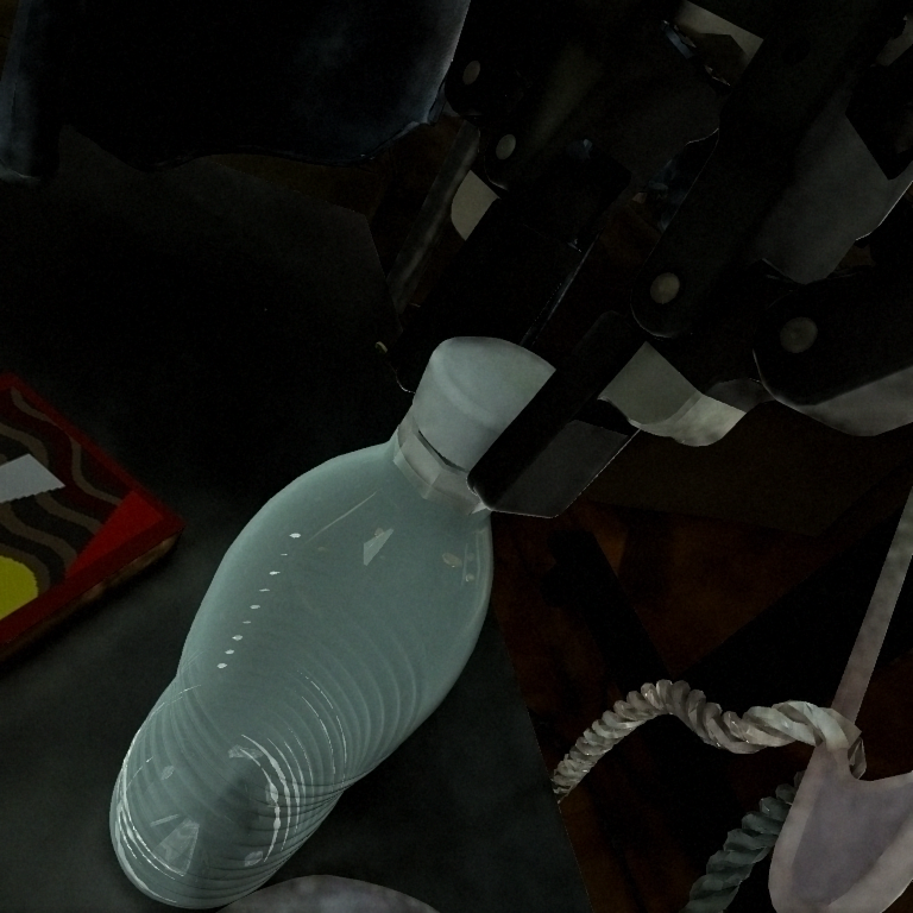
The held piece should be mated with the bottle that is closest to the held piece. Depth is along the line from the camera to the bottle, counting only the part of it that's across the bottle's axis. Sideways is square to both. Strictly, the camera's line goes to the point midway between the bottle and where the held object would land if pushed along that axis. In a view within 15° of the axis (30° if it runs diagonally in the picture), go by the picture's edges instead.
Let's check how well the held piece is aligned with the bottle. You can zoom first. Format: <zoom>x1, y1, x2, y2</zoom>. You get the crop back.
<zoom>380, 300, 600, 520</zoom>
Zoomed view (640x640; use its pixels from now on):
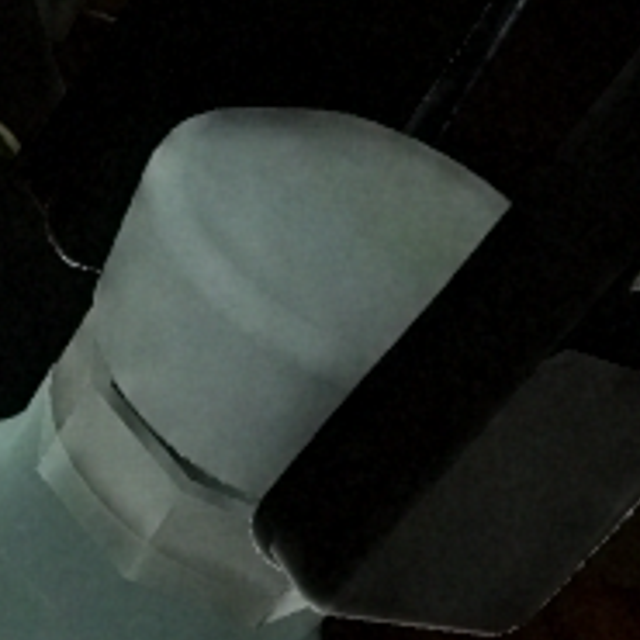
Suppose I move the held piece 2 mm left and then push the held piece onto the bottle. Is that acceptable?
Not yet. Tilt the held piece's top 7° right, pivoting on its lower end. Then make that move, and slide it straight on.
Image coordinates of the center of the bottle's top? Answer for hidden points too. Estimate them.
(252, 401)
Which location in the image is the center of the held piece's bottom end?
(304, 374)
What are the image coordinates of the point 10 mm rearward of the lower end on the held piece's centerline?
(365, 256)
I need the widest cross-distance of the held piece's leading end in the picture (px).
452 px
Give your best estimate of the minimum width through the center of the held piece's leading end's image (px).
254 px
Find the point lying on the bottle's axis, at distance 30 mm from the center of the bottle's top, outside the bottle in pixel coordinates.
(497, 45)
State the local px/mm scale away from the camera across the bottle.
8.4
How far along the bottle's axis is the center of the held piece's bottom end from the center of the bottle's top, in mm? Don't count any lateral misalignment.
3 mm
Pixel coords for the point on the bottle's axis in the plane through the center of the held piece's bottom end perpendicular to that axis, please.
(277, 364)
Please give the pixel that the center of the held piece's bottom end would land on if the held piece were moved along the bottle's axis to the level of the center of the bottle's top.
(279, 410)
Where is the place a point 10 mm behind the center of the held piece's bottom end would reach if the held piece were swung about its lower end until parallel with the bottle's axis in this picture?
(382, 263)
